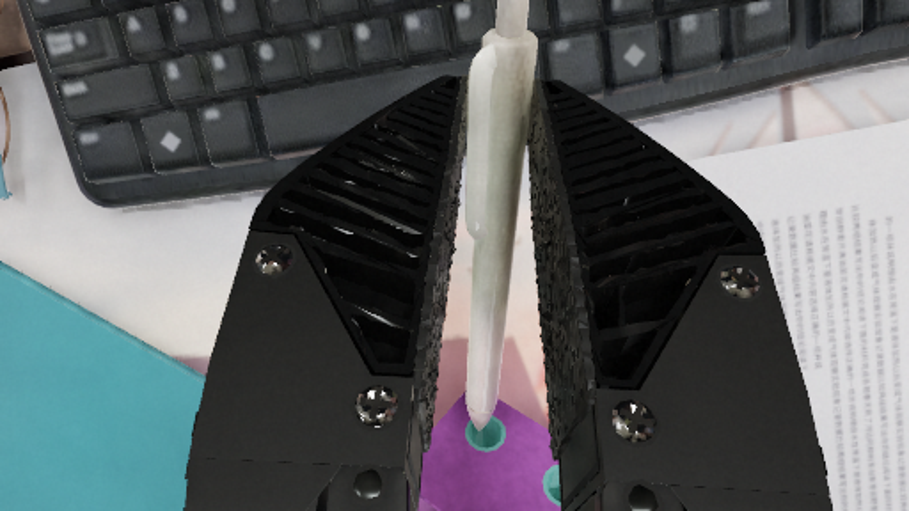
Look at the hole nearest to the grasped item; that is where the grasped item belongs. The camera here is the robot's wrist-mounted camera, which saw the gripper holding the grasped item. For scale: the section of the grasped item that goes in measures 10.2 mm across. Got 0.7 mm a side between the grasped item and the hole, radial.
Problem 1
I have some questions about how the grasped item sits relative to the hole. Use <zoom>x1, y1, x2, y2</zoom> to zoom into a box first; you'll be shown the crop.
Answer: <zoom>380, 310, 560, 490</zoom>
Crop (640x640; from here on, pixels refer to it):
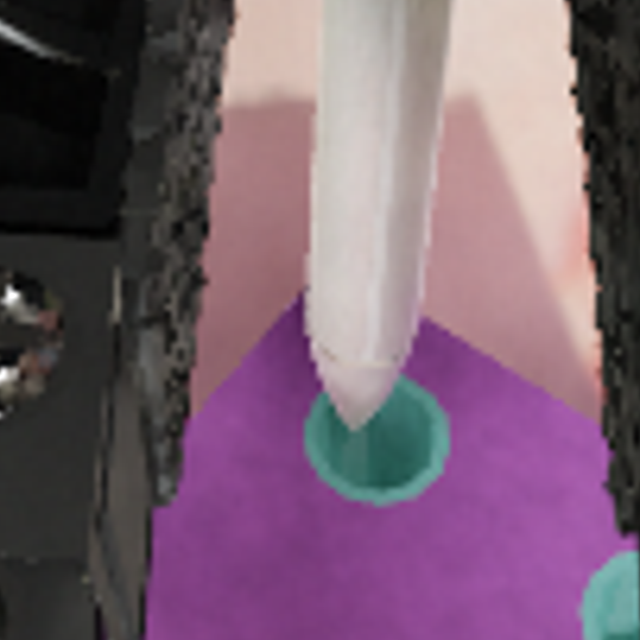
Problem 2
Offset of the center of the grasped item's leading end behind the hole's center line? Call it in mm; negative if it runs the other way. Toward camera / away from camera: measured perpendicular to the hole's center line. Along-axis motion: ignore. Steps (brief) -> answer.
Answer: Leading end at [354, 422], hole at [376, 435]
Gap along the axis ≈ 3.0 mm
Pushed straight in, it lands at [353, 438]
Its miss has a component of 5.3 px toward the viewer
Scale that way ≈ 9.29 px/mm
Offset = 5.3 / 9.29 = 0.6 mm
So: -0.6
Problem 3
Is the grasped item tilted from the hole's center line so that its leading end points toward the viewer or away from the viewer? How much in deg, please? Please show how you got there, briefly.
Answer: Leading end at [354, 422]
50 mm back along its center line: [379, 84]
If it were straight, that would be at [371, 91]
The difference has a component of 7.4 px away from the viewer
At about 9.74 px/mm, that's 7.4 / 9.74 = 0.8 mm
Its tail end leans asin(0.8 / 50) = 1° that way, so its leading end points toward the viewer
So: Toward, 1°
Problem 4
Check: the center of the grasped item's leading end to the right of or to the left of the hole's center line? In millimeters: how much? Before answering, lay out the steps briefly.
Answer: Leading end at [354, 422], hole at [376, 435]
Gap along the axis ≈ 3.0 mm
Pushed straight in, it lands at [353, 438]
Its miss has a component of 23.3 px to the left
Scale that way ≈ 10.22 px/mm
Offset = 23.3 / 10.22 = 2.3 mm
So: Left, 2.3 mm
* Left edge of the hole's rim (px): [317, 430]
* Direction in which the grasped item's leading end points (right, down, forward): [-0.01, 0.75, 0.66]
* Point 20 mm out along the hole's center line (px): [384, 320]
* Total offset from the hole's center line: 2.4 mm
